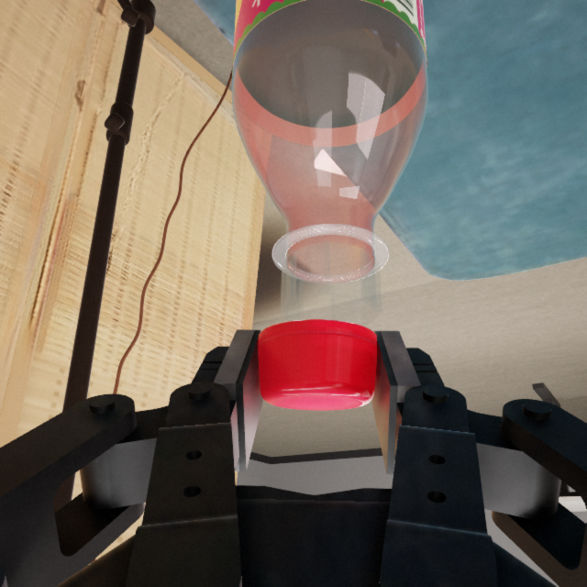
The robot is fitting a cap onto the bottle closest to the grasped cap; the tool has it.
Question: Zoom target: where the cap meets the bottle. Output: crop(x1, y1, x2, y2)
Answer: crop(190, 230, 400, 440)
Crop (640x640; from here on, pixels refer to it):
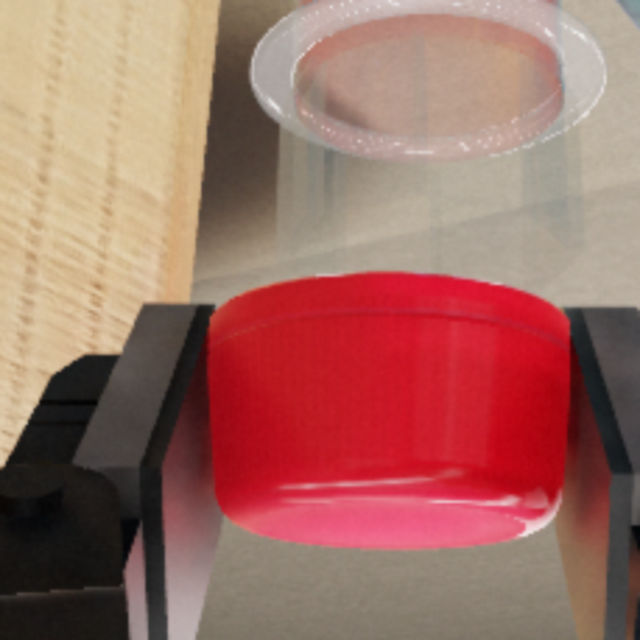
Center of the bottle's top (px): (429, 255)
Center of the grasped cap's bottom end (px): (388, 324)
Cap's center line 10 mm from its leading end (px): (388, 436)
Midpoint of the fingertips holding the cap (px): (388, 430)
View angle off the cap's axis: 74 degrees
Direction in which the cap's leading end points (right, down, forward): [0.02, -0.94, 0.35]
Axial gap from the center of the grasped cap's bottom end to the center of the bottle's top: 3.7 mm
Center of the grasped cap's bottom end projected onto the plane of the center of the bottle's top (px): (388, 285)
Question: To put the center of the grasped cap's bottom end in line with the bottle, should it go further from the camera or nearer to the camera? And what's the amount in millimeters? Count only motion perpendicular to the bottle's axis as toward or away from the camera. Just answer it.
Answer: Nearer, 6.9 mm
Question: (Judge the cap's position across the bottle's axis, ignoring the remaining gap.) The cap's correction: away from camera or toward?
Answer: Toward the camera.
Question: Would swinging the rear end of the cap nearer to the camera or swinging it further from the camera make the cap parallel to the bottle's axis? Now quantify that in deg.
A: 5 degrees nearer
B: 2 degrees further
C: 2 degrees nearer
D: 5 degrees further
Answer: A
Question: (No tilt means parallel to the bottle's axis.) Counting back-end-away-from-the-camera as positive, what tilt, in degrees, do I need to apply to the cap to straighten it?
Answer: -5 degrees
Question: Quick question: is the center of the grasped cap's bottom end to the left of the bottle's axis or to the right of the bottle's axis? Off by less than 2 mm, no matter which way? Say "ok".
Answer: Left
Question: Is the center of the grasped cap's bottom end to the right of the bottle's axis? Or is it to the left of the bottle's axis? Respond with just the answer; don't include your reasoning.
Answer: Left
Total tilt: 5 degrees
